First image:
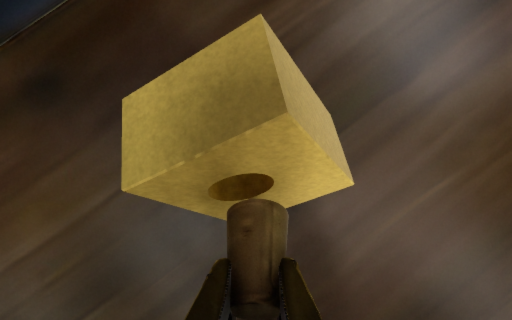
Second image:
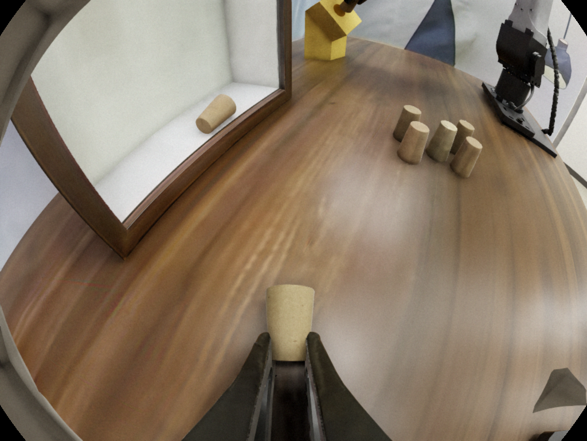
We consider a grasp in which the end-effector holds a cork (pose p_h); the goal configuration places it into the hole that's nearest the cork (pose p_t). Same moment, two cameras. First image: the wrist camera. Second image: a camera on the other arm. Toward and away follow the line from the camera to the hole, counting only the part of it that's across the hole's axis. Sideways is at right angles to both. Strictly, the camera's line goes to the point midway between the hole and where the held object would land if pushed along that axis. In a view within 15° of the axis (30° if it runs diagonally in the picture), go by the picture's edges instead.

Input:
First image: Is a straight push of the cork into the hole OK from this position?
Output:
Not yet. Swing the cork's rear end 11° right and 15° away from the camera, pivoting on its leading end. Move the cork 3.9 mm left. Then guide it straight in.
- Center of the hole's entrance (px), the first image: (241, 188)
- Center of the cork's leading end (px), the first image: (257, 215)
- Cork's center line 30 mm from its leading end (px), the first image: (255, 309)
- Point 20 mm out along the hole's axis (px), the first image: (251, 244)
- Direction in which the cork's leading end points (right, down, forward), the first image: [0.02, -0.75, 0.66]
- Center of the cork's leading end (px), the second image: (345, 8)
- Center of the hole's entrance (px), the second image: (339, 10)
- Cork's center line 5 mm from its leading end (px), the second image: (347, 6)
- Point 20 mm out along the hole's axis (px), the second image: (348, 5)
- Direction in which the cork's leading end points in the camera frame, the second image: [-0.26, -0.13, 0.96]
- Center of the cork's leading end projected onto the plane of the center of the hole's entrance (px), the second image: (341, 10)
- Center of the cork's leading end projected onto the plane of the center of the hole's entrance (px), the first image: (252, 186)
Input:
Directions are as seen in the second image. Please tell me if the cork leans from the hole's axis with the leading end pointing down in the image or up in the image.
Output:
Down
